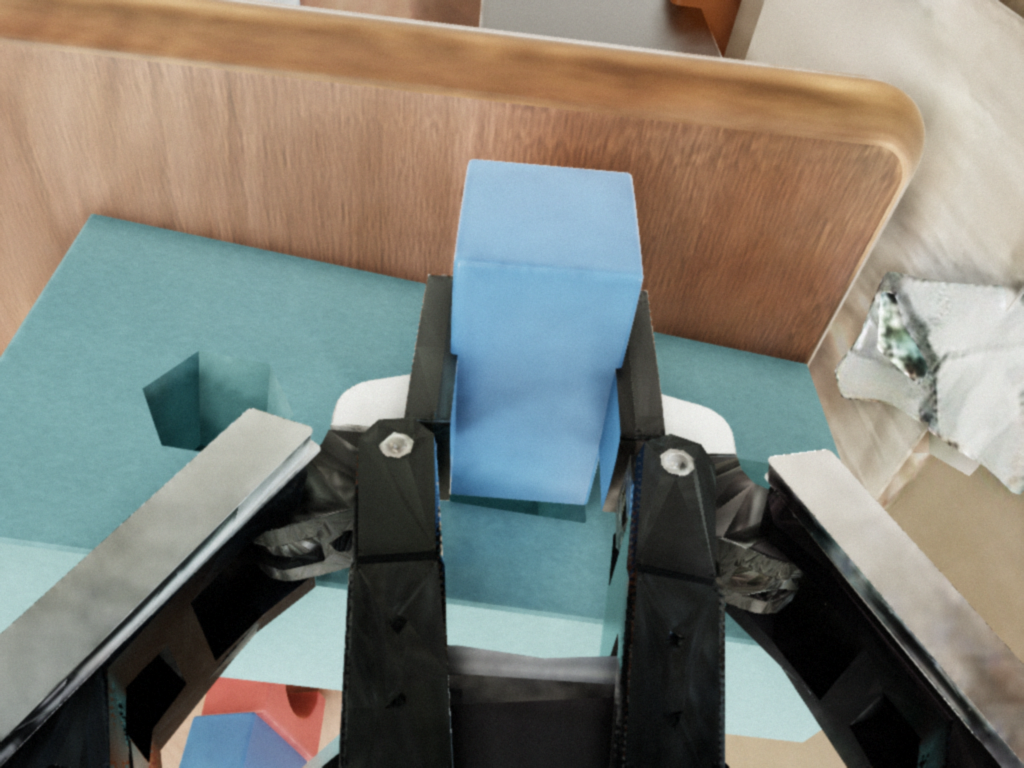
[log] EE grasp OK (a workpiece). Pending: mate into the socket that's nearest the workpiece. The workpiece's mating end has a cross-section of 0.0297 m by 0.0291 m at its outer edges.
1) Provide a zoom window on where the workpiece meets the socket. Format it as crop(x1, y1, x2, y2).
crop(280, 80, 770, 570)
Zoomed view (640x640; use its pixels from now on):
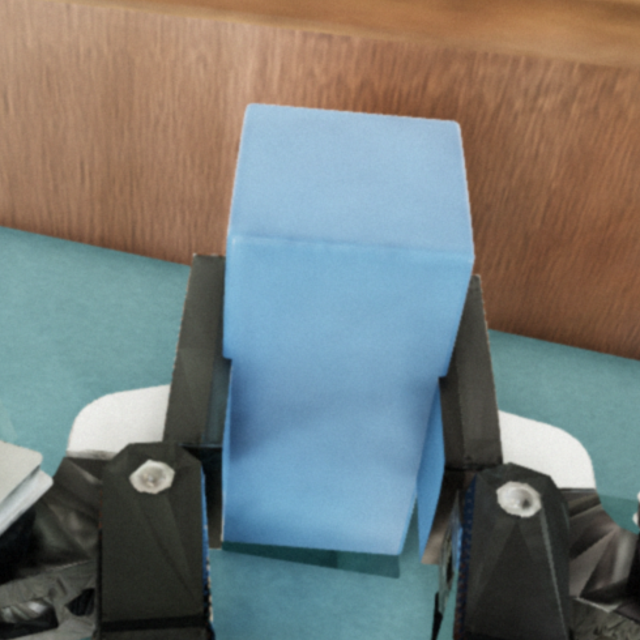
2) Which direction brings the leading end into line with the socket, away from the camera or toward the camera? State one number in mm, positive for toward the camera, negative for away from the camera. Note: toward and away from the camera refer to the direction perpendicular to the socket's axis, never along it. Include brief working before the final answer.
Leading end at (312, 477), socket at (310, 488)
Gap along the axis ≈ 3.1 mm
Pushed straight in, it lands at (307, 488)
Its miss has a component of 0.7 px toward the camera
Scale that way ≈ 4.51 px/mm
Offset = 0.7 / 4.51 = 0.2 mm
Final answer: -0.2
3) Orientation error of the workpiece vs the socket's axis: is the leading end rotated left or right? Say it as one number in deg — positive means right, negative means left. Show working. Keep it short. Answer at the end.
Leading end at (312, 477)
50 mm back along its center line: (343, 236)
If it were straight, that would be at (414, 245)
The difference has a component of 68.8 px left
At about 7.6 px/mm, that's 68.8 / 7.6 = 9.1 mm
Its back end leans asin(9.1 / 50) = 10° that way, so its leading end points right
Final answer: 10
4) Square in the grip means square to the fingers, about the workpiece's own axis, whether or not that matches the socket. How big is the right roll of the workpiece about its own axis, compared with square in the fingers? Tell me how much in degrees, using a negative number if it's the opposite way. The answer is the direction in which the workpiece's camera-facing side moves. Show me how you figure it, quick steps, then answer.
Across its leading end, its midline runs from (225, 470) to (399, 484)
Square in the fingers, that would run from (225, 470) to (399, 483)
So it's rolled about 1° left
Final answer: -1
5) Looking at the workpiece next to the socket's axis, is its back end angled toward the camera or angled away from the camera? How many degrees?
Toward, 4°
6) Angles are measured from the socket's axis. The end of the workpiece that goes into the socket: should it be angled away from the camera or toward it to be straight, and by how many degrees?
Toward the camera, 4°
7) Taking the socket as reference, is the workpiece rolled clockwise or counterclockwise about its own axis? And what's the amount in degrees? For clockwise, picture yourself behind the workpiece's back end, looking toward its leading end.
Clockwise, 2°
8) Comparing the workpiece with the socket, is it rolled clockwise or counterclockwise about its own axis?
Clockwise
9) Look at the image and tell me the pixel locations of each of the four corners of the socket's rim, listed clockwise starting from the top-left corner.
(227, 405), (390, 436), (400, 579), (216, 549)
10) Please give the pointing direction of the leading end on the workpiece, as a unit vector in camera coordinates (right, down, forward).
[-0.07, 0.69, 0.72]
